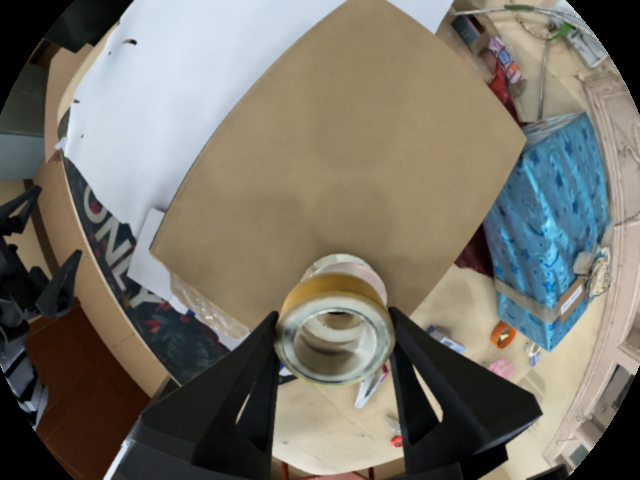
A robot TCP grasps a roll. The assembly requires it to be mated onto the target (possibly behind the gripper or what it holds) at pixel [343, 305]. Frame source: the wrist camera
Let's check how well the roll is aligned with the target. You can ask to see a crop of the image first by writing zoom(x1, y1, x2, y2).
zoom(220, 210, 420, 410)
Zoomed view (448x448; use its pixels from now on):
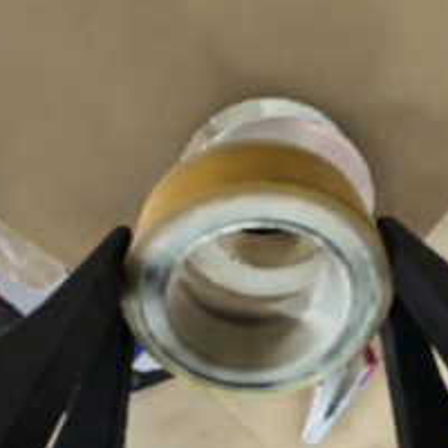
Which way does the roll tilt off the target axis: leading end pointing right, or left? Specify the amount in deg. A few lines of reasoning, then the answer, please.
Leading end at (254, 245)
20 mm back along its center line: (257, 298)
If it were straight, that would be at (264, 297)
The difference has a component of 6.2 px left
At about 5.29 px/mm, that's 6.2 / 5.29 = 1.2 mm
Its back end leans asin(1.2 / 20) = 3° that way, so its leading end points right
=> 3° right
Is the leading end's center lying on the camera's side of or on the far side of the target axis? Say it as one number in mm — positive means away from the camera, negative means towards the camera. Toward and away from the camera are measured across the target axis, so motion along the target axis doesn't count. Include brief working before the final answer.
Leading end at (254, 245), target at (276, 214)
Gap along the axis ≈ 20.9 mm
Pushed straight on, it lands at (246, 205)
Its miss has a component of 15.9 px towards the camera
Scale that way ≈ 3.37 px/mm
Offset = 15.9 / 3.37 = 4.7 mm
=> -4.7
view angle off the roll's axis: 31°
